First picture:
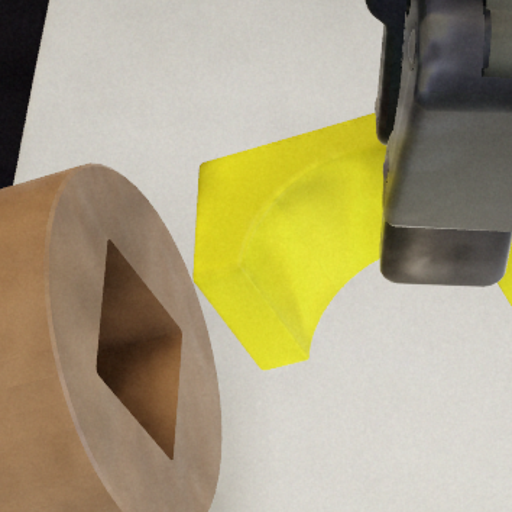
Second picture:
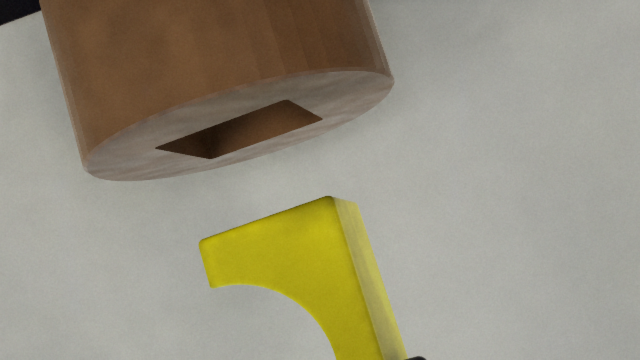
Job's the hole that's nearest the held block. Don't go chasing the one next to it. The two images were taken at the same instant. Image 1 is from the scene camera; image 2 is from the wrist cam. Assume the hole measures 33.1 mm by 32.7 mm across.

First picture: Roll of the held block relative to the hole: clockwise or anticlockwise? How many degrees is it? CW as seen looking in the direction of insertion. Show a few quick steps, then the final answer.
Across its leading end, its midline runs from [225, 329] to [231, 209]
Matched to the hole, that would run from [226, 330] to [230, 208]
So it's rolled about 1° clockwise
Final answer: Clockwise, 1°
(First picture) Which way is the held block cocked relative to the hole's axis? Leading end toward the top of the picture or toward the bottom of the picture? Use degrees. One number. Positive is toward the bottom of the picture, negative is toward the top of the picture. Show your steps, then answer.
Leading end at [228, 268]
30 mm back along its center line: [375, 225]
If it were straight, that would be at [377, 228]
The difference has a component of 3.2 px toward the top of the picture
At about 5.47 px/mm, that's 3.2 / 5.47 = 0.6 mm
Its back end leans asin(0.6 / 30) = 1° that way, so its leading end points toward the bottom of the picture
Final answer: 1
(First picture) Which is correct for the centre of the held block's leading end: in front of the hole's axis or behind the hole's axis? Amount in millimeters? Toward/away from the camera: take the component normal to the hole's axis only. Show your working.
The first picture: leading end at [228, 268], hole at [141, 350]
The second picture: leading end at [282, 218], hole at [244, 132]
Let g be the gap along the axis, d the offset away from the first picture's camera, and s the offset downward in the first picture
s ≈ -11.0 mm
In the first picture it looks 19.8 mm out along the axis: 0.92 g + 0.4 d + 0.01 s = 19.8
In the second picture it looks 2.5 mm across the axis (right is positive): 0.85 d - 0.52 s = 2.5
Solving: g = 23.3 mm, d = -3.8 mm
Final answer: In front, 3.8 mm
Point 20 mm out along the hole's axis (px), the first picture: [234, 326]
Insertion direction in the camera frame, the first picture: [-0.88, 0.22, 0.42]
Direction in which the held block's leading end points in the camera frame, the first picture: [-0.88, 0.23, 0.42]
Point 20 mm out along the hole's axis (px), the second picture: [268, 212]
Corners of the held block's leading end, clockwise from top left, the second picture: [194, 239], [330, 193], [356, 200], [243, 238]
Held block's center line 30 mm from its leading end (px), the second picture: [322, 352]
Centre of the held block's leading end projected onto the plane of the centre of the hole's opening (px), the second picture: [252, 119]
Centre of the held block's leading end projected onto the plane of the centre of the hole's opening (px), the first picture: [119, 297]
